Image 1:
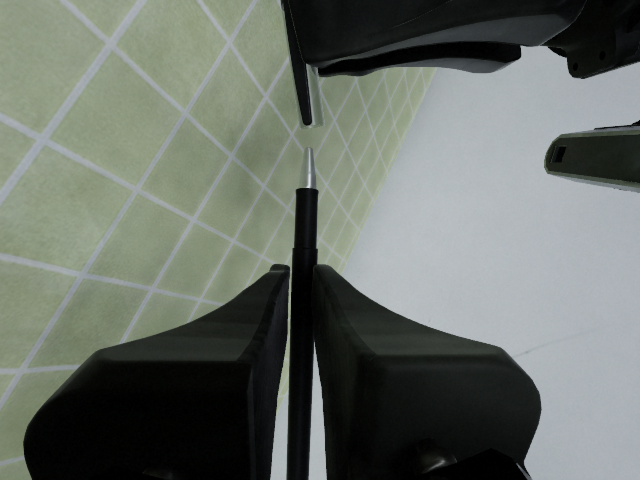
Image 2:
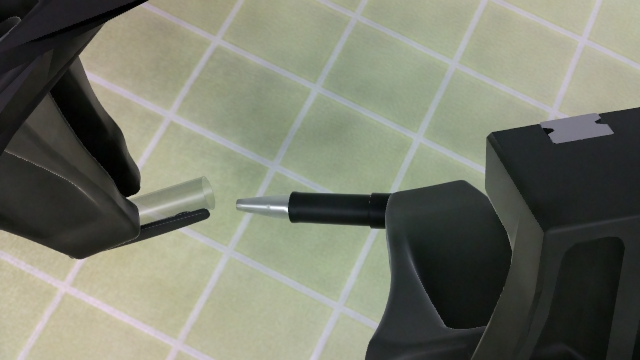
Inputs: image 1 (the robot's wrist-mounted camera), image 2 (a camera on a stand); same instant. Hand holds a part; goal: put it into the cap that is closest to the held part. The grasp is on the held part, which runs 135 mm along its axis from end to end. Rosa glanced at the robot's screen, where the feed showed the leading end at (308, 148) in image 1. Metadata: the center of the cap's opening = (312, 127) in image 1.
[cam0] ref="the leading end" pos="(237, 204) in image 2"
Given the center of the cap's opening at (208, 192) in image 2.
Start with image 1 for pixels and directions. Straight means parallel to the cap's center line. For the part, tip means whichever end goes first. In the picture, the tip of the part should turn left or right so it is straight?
left
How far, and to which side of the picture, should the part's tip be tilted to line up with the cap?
10.2° to the left
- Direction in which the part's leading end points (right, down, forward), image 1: [0.03, -1.00, 0.01]
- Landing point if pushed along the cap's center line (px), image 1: (305, 126)
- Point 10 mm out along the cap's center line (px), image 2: (242, 182)
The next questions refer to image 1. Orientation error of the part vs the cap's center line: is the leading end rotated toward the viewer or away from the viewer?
Away
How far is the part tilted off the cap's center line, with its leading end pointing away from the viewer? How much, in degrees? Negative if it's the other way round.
16.3
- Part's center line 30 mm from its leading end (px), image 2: (346, 209)
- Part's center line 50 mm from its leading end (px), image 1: (303, 284)
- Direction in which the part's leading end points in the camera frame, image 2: [-0.97, -0.03, 0.23]
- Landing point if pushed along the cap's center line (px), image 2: (211, 212)
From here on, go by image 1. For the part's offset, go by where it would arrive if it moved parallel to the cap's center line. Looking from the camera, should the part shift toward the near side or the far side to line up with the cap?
Far side
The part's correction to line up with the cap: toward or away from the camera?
Away
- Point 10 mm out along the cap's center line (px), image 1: (316, 154)
